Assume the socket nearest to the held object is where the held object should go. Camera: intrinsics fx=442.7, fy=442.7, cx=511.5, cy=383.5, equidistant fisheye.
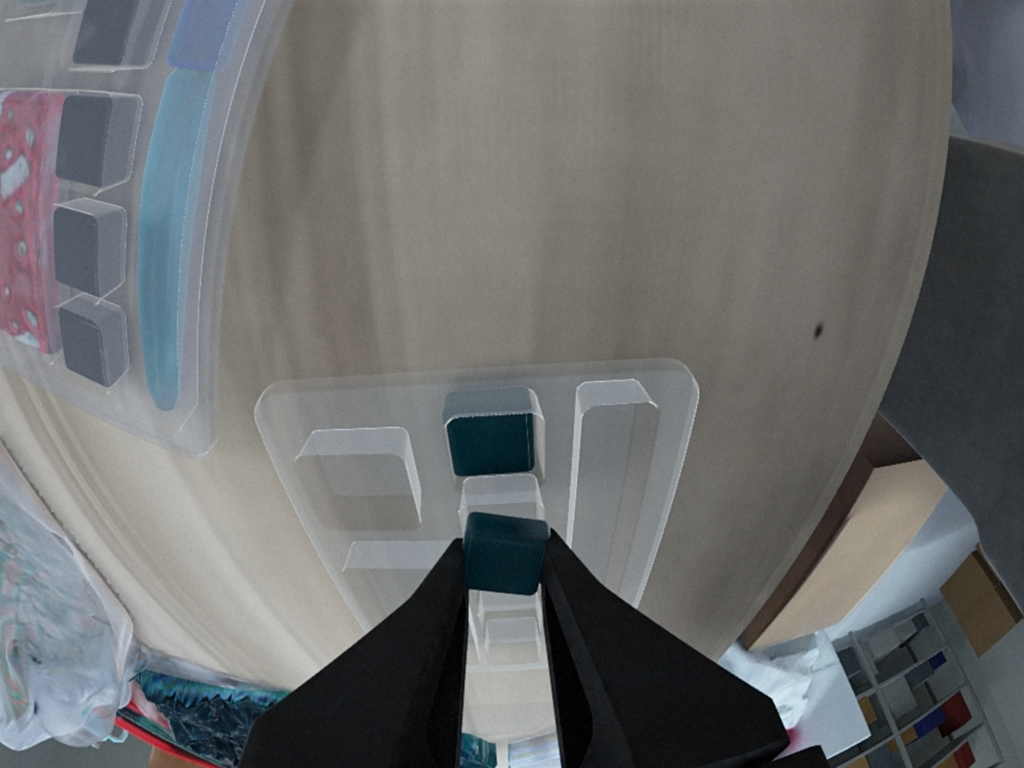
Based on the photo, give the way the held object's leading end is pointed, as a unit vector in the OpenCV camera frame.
[0.00, -0.37, 0.93]
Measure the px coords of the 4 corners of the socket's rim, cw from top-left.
(456,506), (545,501), (543,555), (466,559)
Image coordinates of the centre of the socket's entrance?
(503,533)
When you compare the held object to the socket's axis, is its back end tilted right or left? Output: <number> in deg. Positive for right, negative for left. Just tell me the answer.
-3
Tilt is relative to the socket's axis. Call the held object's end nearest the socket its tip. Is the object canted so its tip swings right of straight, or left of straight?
Right
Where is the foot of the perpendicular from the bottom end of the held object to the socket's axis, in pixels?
(503,548)
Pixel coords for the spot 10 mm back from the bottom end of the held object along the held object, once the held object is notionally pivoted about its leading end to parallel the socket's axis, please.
(505,573)
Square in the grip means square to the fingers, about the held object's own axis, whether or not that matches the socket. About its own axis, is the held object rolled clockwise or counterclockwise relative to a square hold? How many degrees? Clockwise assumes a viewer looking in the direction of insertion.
Clockwise, 9°
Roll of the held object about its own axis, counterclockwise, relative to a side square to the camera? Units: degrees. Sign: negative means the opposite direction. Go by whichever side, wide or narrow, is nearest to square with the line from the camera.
-7
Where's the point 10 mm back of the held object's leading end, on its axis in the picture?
(502,569)
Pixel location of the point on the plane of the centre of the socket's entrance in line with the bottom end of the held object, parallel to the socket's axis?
(502,527)
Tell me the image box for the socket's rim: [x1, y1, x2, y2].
[456, 501, 545, 559]
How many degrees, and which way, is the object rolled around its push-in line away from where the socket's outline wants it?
11° clockwise.
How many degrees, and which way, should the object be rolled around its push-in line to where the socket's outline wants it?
11° counterclockwise.
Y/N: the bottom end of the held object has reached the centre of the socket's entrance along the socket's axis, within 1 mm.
No
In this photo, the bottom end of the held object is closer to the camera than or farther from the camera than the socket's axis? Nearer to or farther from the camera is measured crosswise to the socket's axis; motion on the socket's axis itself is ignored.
Closer
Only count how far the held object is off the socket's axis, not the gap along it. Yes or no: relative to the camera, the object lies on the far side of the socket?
No
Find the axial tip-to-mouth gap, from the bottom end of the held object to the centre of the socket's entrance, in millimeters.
5.1 mm
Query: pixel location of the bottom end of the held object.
(503,542)
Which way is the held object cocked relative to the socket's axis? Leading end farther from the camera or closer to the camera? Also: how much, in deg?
Farther, 10°
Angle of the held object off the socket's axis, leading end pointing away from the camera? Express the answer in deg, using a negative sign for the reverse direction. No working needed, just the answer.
10
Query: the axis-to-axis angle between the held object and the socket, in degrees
10°
